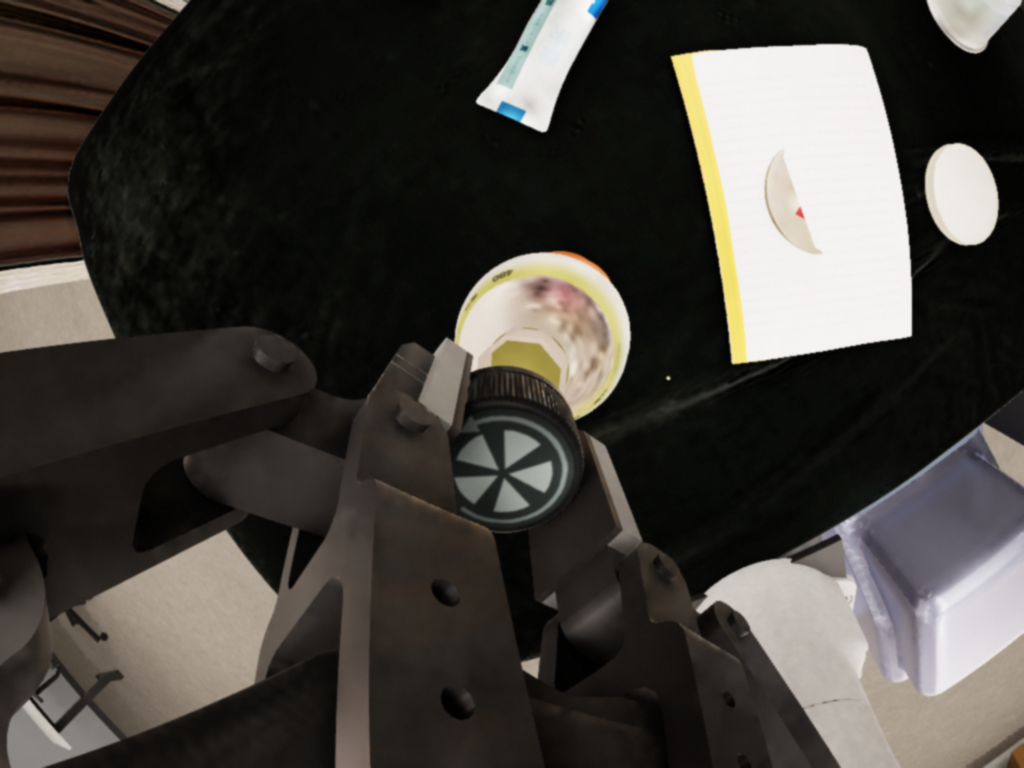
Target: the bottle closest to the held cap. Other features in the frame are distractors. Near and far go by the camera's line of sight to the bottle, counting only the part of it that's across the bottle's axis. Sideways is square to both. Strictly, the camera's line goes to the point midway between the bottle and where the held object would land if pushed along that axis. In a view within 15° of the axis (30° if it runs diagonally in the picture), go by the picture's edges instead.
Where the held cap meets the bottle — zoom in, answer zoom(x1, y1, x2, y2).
zoom(350, 240, 650, 540)
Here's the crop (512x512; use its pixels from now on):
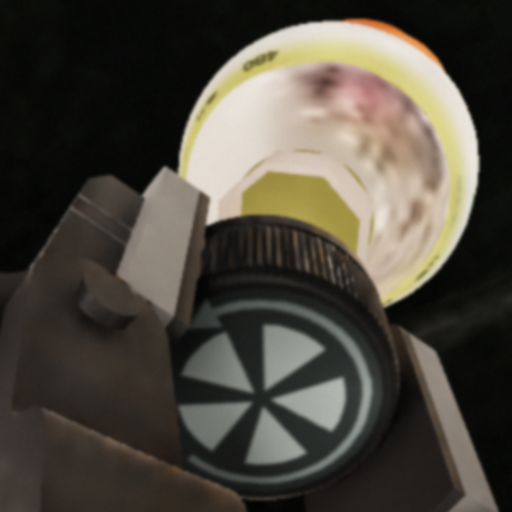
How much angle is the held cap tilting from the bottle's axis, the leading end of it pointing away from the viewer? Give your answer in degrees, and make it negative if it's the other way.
-2
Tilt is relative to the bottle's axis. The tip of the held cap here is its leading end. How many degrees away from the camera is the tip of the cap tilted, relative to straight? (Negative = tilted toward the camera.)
-2°
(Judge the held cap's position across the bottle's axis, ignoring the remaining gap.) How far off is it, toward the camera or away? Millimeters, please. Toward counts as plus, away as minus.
-4 mm
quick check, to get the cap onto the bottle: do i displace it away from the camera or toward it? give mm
toward the camera, 4 mm
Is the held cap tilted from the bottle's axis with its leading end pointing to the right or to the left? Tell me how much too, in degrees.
Left, 12°
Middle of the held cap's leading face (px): (260, 329)
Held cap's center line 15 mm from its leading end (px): (261, 392)
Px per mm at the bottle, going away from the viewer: 6.0
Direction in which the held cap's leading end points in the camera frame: [-0.02, -0.38, 0.92]
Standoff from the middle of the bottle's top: 27 mm
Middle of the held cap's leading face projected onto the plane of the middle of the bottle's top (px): (291, 267)
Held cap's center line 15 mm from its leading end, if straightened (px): (237, 377)
